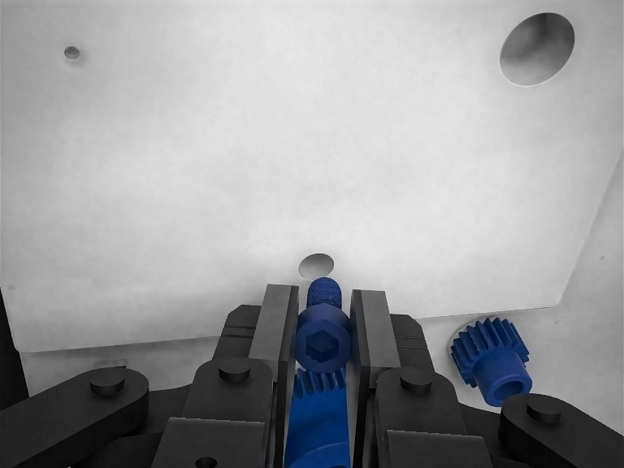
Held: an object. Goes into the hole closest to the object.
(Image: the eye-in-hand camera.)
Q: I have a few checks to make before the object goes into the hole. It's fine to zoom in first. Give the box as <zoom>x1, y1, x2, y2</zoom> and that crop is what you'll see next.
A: <zoom>240, 200, 440, 400</zoom>
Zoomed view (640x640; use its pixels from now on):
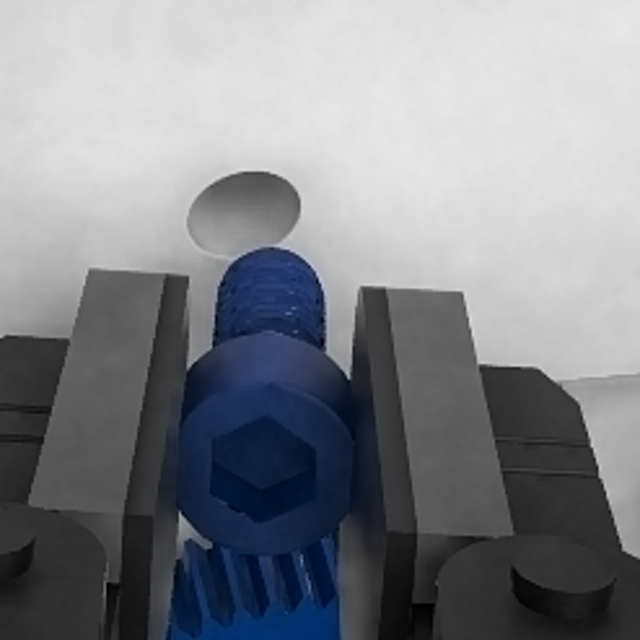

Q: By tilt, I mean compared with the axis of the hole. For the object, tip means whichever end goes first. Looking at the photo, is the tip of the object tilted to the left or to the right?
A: To the right.

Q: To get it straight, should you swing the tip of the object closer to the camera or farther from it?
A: closer

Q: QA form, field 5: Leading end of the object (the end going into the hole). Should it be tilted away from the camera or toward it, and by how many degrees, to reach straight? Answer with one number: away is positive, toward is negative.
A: -23°

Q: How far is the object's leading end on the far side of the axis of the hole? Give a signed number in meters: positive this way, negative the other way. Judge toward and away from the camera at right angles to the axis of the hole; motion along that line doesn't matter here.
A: -0.0003

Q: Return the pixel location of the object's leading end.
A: x=271, y=297

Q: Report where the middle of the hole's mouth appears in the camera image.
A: x=244, y=216

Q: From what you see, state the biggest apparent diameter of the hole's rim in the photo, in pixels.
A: 112

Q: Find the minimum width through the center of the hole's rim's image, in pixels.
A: 82

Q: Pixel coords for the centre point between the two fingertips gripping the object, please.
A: x=266, y=460

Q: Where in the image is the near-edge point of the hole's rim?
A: x=232, y=176

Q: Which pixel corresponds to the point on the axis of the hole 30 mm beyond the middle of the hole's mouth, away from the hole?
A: x=332, y=502

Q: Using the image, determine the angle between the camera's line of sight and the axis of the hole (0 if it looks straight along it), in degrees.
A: 44

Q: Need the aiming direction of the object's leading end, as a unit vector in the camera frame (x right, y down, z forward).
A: [0.03, -0.32, 0.95]

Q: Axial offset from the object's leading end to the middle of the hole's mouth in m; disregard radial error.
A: 0.0097 m

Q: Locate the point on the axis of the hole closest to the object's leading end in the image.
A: x=270, y=301

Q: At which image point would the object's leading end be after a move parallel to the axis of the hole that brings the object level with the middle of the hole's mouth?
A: x=245, y=213
